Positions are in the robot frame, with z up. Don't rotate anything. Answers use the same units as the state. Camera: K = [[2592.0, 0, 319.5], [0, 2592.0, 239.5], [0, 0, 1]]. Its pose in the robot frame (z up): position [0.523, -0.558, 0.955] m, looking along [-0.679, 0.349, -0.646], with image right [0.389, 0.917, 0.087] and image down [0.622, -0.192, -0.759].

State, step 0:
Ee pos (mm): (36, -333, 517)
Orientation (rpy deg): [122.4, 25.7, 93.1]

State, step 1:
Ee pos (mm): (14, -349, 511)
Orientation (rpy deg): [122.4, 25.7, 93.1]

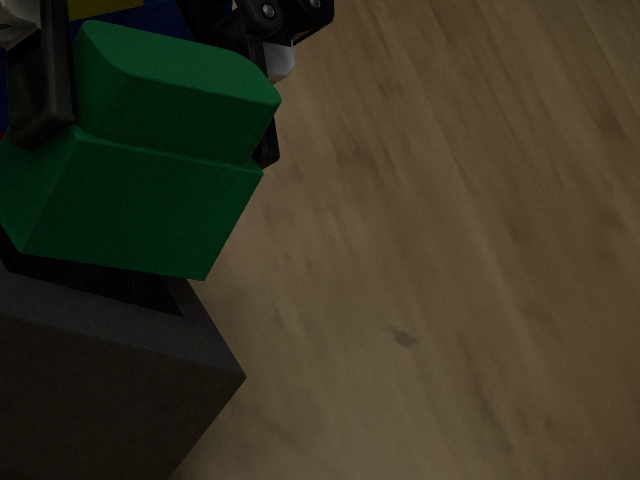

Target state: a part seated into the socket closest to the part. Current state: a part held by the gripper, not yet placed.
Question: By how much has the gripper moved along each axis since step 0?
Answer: (-22, -16, -6)

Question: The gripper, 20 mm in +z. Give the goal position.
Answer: (14, -349, 531)

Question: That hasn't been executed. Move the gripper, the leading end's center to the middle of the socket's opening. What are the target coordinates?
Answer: (12, -353, 502)
